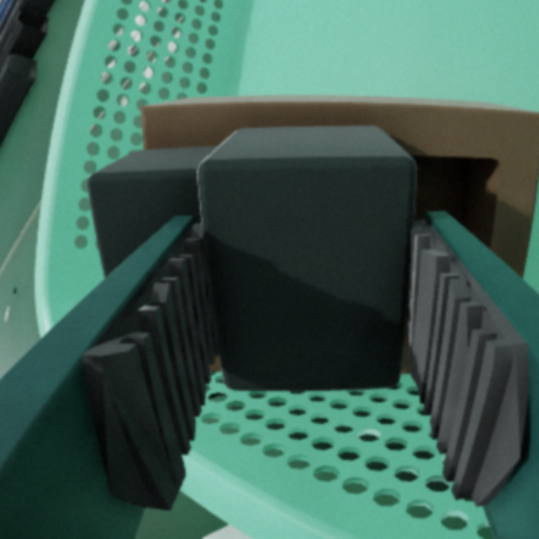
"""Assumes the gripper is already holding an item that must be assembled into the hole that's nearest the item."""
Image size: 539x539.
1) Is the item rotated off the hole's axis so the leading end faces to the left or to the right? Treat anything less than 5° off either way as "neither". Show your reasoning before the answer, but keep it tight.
Leading end at (255, 219)
30 mm back along its center line: (237, 272)
If it were straight, that would be at (233, 268)
The difference has a component of 3.5 px to the right
At about 5.24 px/mm, that's 3.5 / 5.24 = 0.7 mm
Its tail end leans asin(0.7 / 30) = 1° that way, so its leading end points to the left
Answer: neither
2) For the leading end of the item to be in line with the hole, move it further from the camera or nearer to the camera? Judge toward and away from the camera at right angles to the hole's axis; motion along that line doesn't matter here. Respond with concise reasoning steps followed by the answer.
Leading end at (255, 219), hole at (373, 247)
Gap along the axis ≈ 1.3 mm
Pushed straight in, it lands at (256, 217)
Its miss has a component of 25.9 px nearer to the camera
Scale that way ≈ 3.72 px/mm
Offset = 25.9 / 3.72 = 7.0 mm
Answer: further
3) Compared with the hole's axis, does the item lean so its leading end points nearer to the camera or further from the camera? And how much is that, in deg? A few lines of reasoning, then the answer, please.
If it were straight, the item would be seen about 20° from end-on
It's seen about 21° from end-on
Its tail end leans 21 - 20 = 1° further from the camera, so its leading end points nearer to the camera
Answer: nearer, 1°
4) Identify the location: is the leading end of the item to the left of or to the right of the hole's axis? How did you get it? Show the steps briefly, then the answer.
Leading end at (255, 219), hole at (373, 247)
Gap along the axis ≈ 1.3 mm
Pushed straight in, it lands at (256, 217)
Its miss has a component of 119.1 px to the left
Scale that way ≈ 3.95 px/mm
Offset = 119.1 / 3.95 = 30.2 mm
Answer: left
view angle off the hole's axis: 23°
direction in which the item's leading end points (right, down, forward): [-0.01, -0.33, 0.94]
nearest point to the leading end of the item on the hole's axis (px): (374, 249)
